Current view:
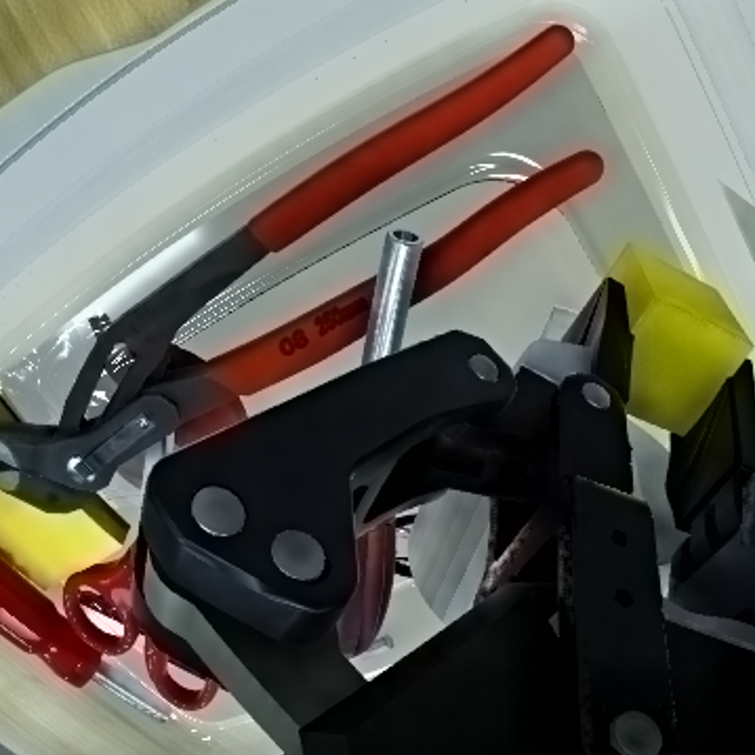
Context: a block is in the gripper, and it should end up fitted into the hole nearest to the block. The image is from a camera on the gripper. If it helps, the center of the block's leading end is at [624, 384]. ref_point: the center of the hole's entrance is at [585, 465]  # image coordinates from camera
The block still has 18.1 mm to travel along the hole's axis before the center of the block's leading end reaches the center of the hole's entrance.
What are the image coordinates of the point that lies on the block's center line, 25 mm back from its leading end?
[689, 292]
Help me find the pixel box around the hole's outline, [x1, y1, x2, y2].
[529, 412, 647, 521]
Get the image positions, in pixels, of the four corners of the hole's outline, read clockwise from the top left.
[530, 412], [633, 447], [647, 521], [529, 485]
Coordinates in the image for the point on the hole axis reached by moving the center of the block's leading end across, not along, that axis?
[621, 400]
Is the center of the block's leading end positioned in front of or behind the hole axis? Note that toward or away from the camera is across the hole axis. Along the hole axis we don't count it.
Behind
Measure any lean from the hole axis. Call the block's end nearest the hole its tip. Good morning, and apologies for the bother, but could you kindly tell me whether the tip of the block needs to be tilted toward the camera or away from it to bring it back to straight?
Away
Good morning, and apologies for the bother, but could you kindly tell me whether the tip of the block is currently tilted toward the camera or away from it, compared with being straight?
Toward
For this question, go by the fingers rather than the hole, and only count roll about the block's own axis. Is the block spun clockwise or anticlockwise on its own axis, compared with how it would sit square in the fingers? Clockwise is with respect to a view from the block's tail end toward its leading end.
Anticlockwise
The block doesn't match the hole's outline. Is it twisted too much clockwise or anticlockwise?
anticlockwise
